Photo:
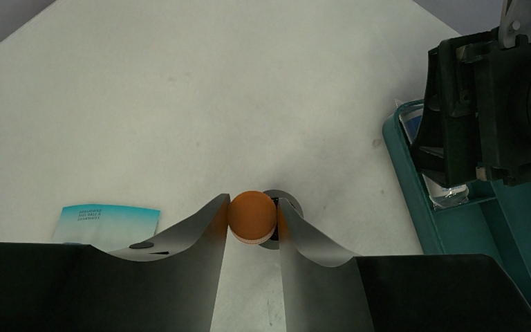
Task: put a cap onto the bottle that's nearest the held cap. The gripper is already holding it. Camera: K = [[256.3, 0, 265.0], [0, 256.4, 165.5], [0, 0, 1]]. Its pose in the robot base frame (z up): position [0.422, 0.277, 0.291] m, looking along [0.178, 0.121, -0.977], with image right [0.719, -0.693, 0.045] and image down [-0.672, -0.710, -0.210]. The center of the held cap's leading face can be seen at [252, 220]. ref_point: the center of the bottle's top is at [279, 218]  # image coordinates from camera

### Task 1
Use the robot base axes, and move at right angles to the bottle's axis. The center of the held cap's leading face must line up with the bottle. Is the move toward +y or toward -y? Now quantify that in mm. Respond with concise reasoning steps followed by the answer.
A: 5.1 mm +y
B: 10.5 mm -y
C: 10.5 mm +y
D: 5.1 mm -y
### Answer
Move to the right ≈ 16.4 mm, along [0.72, -0.69, 0.00]
Move toward the bottom of the picture ≈ -1.2 mm, along [-0.69, -0.72, 0.00]
y: 16.4 × -0.69 + -1.2 × -0.72 = -10.5 mm
So: B
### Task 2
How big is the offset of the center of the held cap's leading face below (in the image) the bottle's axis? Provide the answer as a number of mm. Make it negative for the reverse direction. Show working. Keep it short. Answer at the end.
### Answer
Leading end at [252, 220], bottle at [279, 218]
Gap along the axis ≈ 3.0 mm
Pushed straight on, it lands at [252, 220]
Its miss has a component of 1.9 px toward the bottom of the picture
Scale that way ≈ 1.62 px/mm
Offset = 1.9 / 1.62 = 1.2 mm
So: 1.2
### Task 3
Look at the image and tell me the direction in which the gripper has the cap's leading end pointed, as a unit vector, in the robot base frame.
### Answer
[-0.12, -0.17, -0.98]
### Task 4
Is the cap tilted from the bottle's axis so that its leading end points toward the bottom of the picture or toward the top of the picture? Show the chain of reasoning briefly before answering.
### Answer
Leading end at [252, 220]
10 mm back along its center line: [252, 216]
If it were straight, that would be at [252, 220]
The difference has a component of 3.7 px toward the top of the picture
At about 1.76 px/mm, that's 3.7 / 1.76 = 2.1 mm
Its back end leans asin(2.1 / 10) = 12° that way, so its leading end points toward the bottom of the picture
So: Down
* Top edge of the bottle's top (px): [278, 199]
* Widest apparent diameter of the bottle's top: 39 px
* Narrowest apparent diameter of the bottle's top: 38 px
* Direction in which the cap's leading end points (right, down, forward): [-0.01, 0.41, 0.91]
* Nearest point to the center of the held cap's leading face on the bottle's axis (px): [279, 218]
